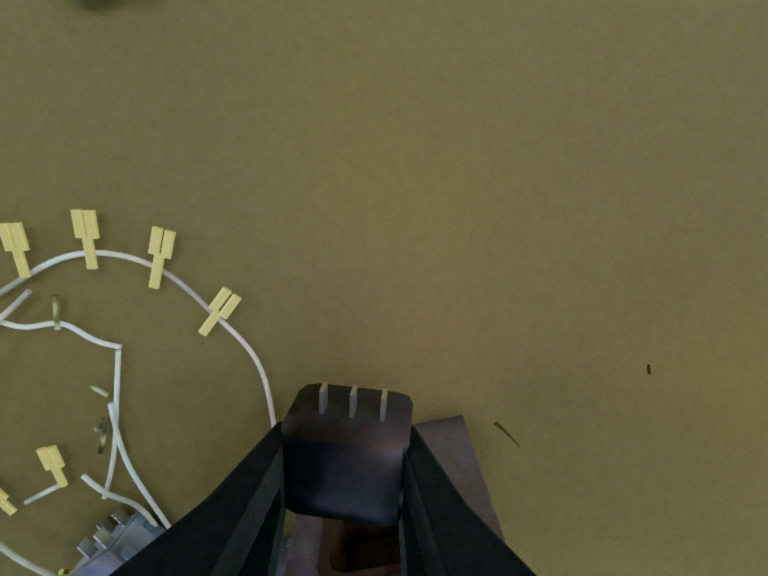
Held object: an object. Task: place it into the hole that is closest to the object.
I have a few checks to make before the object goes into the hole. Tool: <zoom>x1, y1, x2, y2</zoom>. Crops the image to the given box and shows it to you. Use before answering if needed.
<zoom>200, 286, 490, 576</zoom>
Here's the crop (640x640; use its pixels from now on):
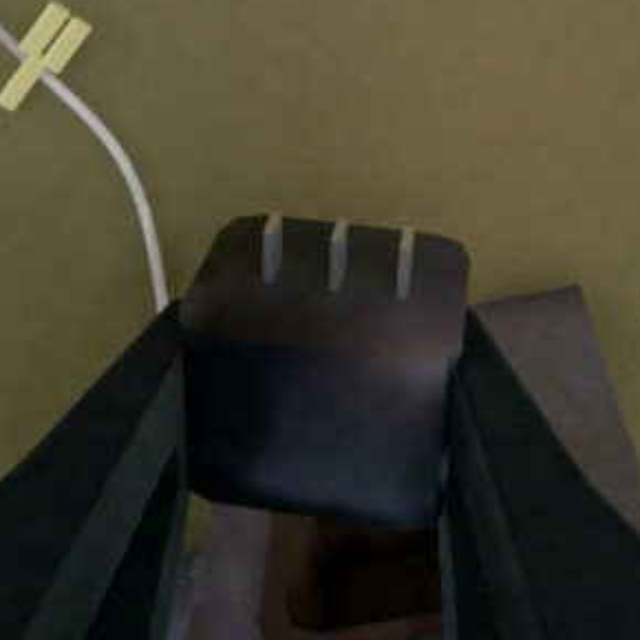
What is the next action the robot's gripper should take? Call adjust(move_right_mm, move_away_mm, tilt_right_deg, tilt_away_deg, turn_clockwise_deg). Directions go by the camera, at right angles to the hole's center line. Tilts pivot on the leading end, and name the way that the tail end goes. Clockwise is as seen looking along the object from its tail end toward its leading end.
adjust(5.7, 10.0, -13, 7, -8)
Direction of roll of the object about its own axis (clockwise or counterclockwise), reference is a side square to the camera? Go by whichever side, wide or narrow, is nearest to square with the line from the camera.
clockwise
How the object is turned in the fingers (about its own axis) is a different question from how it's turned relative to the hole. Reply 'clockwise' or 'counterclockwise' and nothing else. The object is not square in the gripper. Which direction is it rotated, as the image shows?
clockwise
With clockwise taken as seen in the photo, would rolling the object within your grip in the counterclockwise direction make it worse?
No
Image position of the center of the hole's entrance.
[404, 535]
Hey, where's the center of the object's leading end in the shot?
[327, 436]
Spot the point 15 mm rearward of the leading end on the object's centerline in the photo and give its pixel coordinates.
[330, 328]
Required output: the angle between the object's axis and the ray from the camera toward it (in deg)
44.4°
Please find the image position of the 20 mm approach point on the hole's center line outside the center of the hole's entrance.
[372, 413]
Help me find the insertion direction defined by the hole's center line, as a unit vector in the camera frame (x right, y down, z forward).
[0.20, 0.93, 0.29]
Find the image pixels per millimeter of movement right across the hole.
7.7
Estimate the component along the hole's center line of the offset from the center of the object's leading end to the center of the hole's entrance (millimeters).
27.3 mm
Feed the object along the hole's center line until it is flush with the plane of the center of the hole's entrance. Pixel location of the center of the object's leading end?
[378, 616]
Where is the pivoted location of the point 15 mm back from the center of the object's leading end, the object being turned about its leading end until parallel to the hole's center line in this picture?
[296, 325]
